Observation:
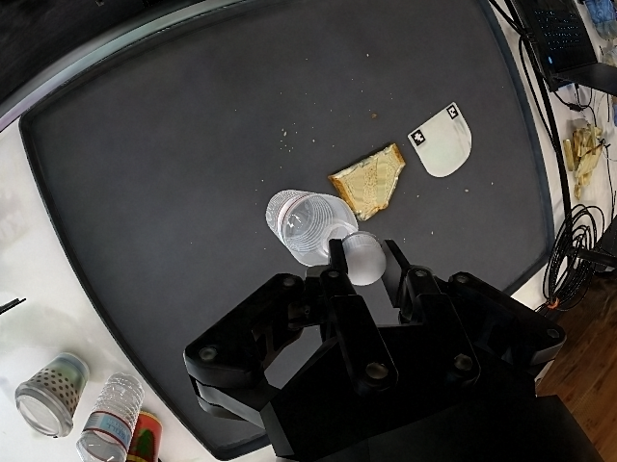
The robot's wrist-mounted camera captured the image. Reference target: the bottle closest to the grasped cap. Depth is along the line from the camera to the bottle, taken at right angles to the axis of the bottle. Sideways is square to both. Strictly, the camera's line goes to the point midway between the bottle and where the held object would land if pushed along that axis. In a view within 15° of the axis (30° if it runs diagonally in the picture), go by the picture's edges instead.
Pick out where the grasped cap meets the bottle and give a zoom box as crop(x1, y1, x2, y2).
crop(300, 190, 400, 290)
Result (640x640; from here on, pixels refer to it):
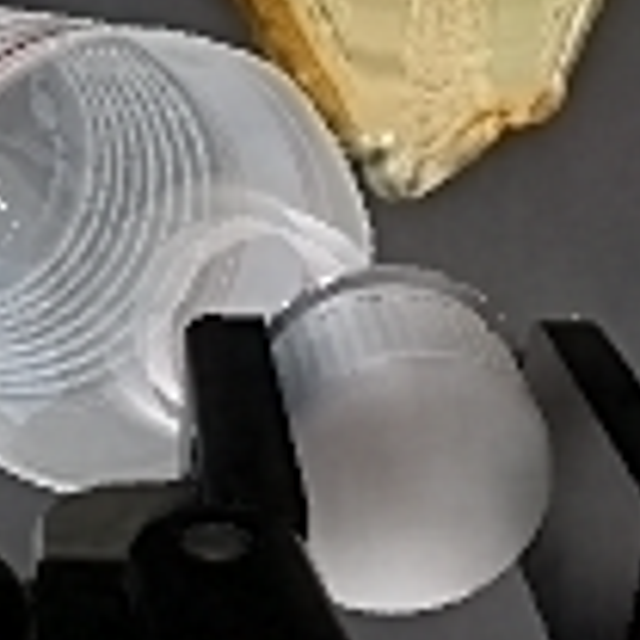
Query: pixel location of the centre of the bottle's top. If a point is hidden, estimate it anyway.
[269, 338]
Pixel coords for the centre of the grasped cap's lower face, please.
[379, 402]
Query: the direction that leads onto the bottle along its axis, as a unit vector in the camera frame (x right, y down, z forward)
[-0.25, -0.16, 0.96]
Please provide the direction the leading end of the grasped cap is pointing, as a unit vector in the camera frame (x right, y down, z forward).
[0.00, -0.38, 0.92]
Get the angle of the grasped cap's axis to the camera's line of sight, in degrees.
28
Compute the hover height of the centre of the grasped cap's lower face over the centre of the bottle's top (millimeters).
28.8
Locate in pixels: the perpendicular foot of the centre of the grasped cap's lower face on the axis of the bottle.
[380, 400]
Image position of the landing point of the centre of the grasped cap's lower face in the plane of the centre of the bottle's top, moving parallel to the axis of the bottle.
[267, 340]
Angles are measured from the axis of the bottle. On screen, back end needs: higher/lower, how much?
Higher, 18°
